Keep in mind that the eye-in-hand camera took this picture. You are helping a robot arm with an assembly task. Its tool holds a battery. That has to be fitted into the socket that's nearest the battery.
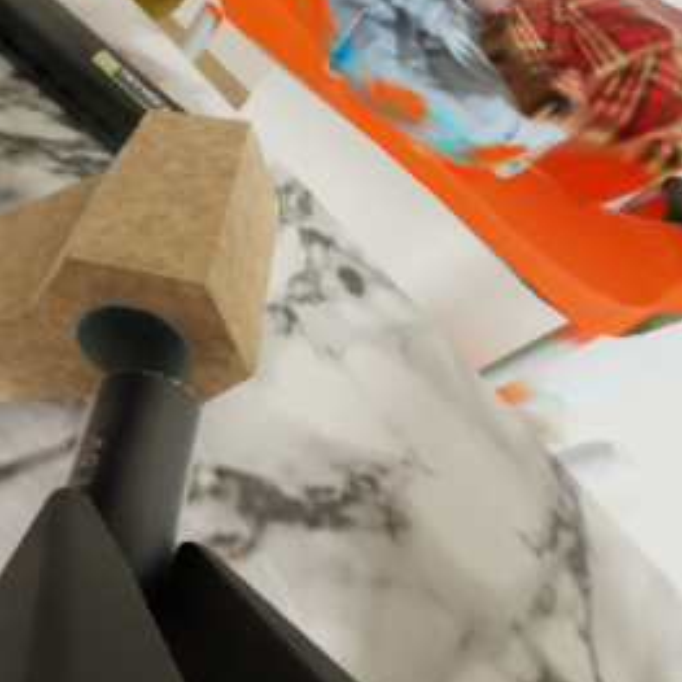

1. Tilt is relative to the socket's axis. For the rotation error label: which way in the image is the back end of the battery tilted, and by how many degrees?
Right, 2°

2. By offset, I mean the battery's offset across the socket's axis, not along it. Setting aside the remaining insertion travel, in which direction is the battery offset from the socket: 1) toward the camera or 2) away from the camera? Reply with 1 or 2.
2

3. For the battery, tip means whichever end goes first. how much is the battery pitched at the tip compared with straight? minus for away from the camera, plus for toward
+8°

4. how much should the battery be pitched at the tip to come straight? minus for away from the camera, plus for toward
-8°

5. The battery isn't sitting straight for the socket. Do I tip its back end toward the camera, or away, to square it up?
Toward

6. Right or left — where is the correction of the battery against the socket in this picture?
Left
